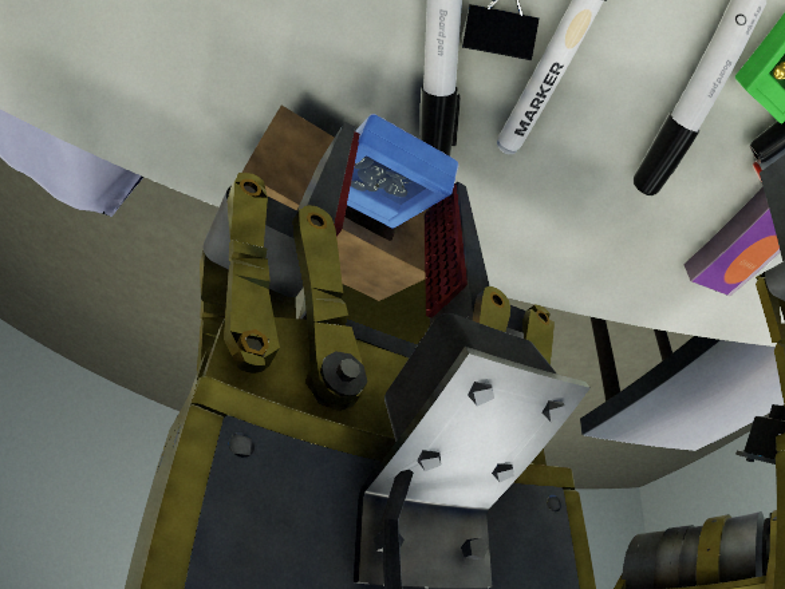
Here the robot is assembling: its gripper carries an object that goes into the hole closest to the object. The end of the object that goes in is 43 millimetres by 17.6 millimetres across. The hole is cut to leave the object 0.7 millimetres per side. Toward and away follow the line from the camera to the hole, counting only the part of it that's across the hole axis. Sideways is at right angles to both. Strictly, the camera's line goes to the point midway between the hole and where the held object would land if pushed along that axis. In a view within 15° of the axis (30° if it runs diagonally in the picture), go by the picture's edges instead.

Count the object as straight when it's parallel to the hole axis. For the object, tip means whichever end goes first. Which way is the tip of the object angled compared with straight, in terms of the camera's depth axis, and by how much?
Away from the camera, 8°

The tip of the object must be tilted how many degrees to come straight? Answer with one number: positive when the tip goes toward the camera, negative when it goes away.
+8°

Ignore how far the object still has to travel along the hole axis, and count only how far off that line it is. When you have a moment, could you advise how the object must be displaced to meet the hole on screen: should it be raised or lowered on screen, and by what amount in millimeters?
Lowered, 2.9 mm

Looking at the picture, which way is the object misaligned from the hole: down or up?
Up

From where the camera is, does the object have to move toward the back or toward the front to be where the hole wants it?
front

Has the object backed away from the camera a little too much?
Yes
